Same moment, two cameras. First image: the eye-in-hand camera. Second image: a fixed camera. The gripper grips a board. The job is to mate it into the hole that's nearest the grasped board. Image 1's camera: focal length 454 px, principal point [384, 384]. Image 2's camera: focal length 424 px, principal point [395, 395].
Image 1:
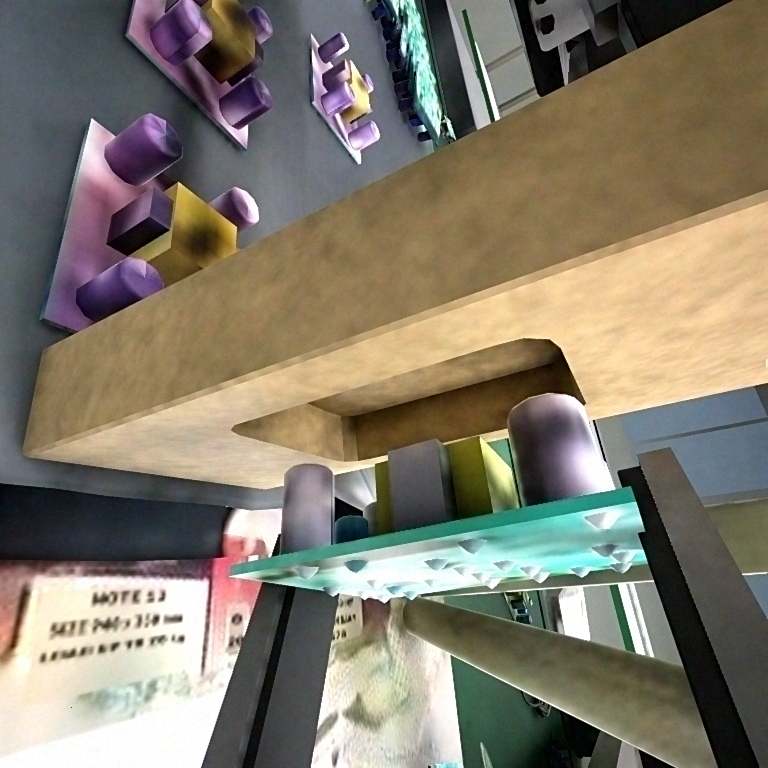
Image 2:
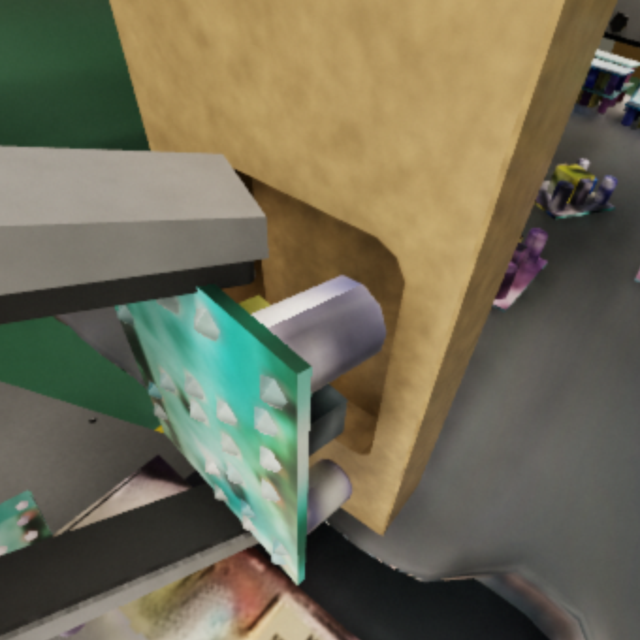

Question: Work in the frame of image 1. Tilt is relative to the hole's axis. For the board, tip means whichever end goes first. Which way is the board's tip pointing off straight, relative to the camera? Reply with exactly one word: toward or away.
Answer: away
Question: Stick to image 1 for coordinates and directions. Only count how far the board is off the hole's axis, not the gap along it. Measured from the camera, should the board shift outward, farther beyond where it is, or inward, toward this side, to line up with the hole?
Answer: Inward
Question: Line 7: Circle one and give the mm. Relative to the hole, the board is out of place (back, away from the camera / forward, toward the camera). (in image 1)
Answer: Back, away from the camera, 5 mm
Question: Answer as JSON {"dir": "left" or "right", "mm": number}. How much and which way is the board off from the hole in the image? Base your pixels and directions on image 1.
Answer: {"dir": "right", "mm": 4}
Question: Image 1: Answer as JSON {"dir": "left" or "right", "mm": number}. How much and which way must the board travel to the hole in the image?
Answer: {"dir": "left", "mm": 4}
